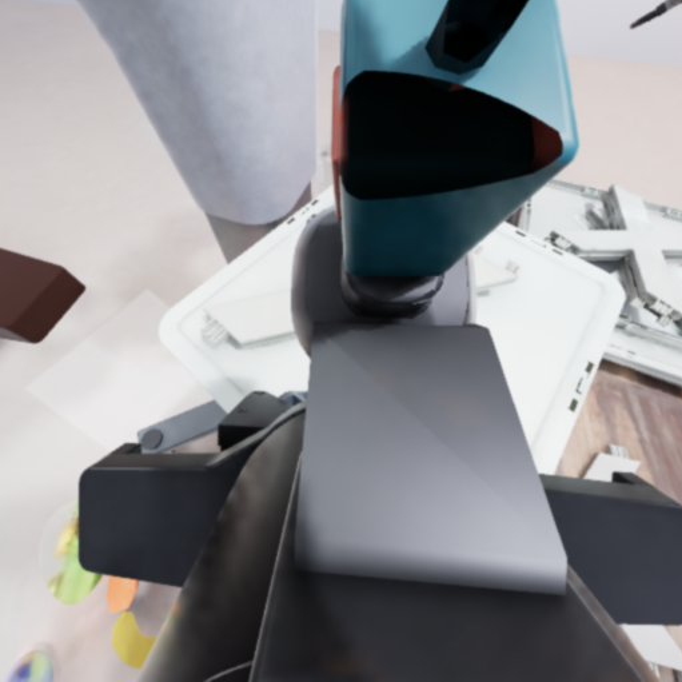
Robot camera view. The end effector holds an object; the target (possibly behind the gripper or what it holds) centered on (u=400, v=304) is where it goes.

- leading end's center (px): (360, 298)
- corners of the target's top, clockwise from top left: (144, 326), (370, 154), (633, 283), (474, 674)
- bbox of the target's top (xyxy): [144, 154, 633, 674]
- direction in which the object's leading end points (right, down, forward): [0.05, 0.51, 0.86]
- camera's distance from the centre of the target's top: 22.6 cm
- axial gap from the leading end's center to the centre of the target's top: 9 mm
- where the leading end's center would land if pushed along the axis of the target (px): (359, 305)
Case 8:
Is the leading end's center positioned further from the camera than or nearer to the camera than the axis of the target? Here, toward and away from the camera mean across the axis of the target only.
nearer
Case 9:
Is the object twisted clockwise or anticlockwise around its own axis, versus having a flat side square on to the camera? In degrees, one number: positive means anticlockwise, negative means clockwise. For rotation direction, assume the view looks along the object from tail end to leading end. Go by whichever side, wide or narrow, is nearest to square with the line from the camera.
-35
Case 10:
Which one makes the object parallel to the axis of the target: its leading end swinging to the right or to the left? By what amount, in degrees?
3° left
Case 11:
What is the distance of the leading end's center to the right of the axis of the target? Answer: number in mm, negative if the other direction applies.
-28
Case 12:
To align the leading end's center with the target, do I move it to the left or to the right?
right
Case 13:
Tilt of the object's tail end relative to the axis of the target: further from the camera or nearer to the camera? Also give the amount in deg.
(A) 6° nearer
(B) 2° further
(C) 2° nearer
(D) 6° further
C
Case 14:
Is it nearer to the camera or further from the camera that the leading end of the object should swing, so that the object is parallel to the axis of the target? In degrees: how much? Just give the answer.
2° nearer
